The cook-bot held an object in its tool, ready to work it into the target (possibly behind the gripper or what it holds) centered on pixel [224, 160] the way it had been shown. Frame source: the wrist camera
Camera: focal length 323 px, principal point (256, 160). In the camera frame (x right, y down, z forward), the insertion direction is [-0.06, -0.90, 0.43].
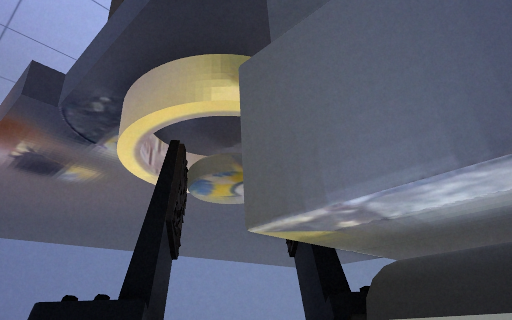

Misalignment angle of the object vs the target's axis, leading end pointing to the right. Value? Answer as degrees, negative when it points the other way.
1
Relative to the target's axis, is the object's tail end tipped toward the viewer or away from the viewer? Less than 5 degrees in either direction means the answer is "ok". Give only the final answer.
ok
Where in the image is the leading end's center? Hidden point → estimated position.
(232, 170)
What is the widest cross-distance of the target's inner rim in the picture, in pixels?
164 px
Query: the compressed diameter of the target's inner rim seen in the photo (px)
73 px
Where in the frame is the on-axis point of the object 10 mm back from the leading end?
(232, 189)
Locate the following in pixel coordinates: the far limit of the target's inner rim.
(226, 189)
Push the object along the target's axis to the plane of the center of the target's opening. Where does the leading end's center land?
(232, 161)
